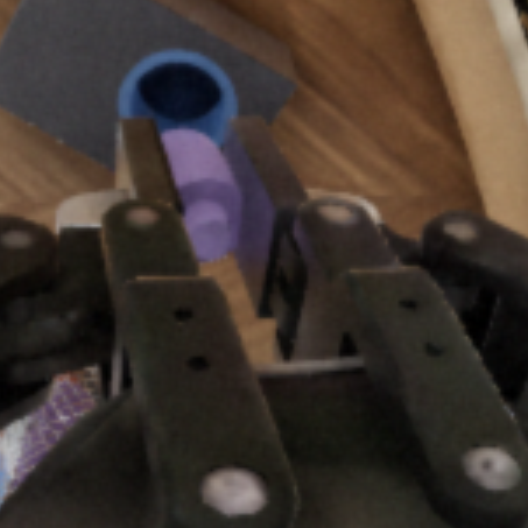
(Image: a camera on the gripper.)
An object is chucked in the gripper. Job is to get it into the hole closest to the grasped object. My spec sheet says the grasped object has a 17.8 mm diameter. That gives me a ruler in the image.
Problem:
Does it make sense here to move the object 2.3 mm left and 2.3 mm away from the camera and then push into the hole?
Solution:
No. That move goes the wrong way. Swing the object's tail end 11 deg left and 2 deg away from the camera, pivoting on its leading end. Shift the object 2.3 mm left and 2.3 mm towards the camera. Then push it straight in.
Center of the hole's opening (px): (177, 107)
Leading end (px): (180, 165)
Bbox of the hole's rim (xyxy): [129, 62, 225, 151]
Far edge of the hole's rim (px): (171, 151)
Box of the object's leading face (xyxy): [140, 127, 220, 202]
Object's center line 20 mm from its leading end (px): (196, 208)
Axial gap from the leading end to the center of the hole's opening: 26.8 mm
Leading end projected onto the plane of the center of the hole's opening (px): (185, 118)
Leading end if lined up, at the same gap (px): (170, 153)
